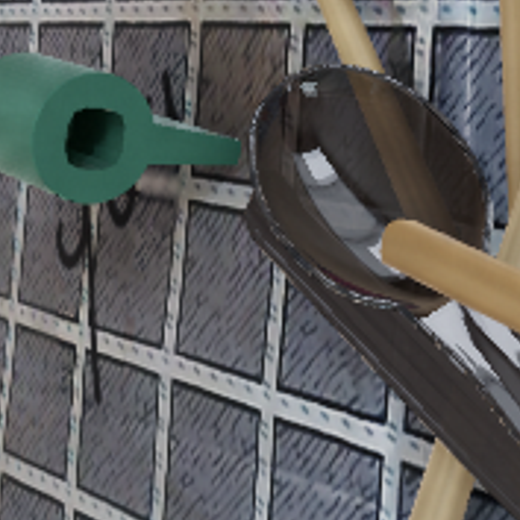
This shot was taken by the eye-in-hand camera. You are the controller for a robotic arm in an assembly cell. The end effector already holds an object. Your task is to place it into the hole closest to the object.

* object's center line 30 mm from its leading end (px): (515,298)

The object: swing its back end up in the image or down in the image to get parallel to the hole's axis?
up

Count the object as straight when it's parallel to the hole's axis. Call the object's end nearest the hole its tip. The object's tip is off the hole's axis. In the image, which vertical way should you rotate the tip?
Down

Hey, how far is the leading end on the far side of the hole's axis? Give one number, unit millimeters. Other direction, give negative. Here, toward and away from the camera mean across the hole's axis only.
-3
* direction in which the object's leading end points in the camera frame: [-0.57, -0.20, 0.80]
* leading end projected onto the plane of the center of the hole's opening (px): (84,132)
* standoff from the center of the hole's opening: 110 mm
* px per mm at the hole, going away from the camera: 4.5
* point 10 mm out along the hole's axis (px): (117,146)
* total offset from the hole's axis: 3 mm
